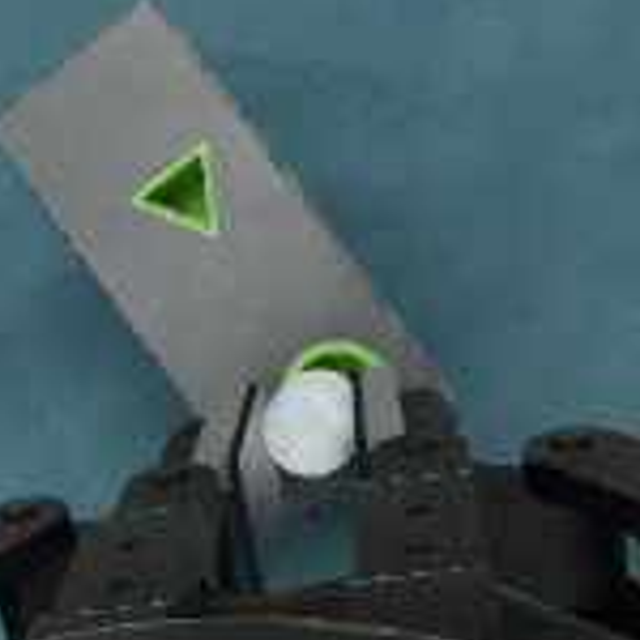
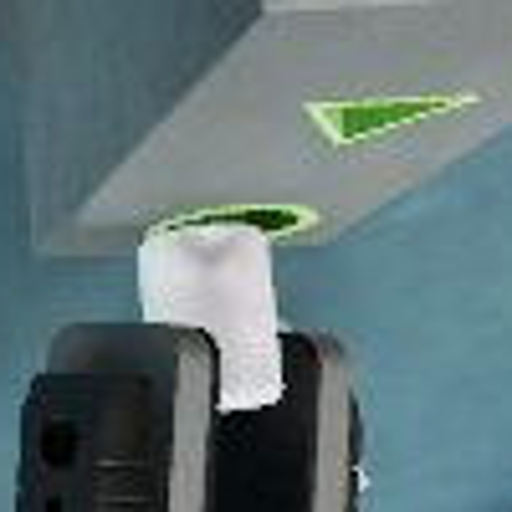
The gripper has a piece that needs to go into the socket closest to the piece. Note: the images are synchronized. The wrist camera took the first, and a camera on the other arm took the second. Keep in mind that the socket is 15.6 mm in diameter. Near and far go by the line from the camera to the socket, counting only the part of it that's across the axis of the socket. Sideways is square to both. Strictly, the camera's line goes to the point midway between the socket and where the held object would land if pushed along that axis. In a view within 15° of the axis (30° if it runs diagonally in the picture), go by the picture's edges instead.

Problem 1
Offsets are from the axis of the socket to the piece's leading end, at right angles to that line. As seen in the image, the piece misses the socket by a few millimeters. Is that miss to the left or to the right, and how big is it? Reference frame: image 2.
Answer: To the left, 4 mm
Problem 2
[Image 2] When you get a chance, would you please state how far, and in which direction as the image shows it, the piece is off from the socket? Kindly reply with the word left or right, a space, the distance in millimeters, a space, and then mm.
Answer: left 4 mm
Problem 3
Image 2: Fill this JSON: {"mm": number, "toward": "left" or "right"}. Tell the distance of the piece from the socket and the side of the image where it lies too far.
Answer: {"mm": 4, "toward": "left"}
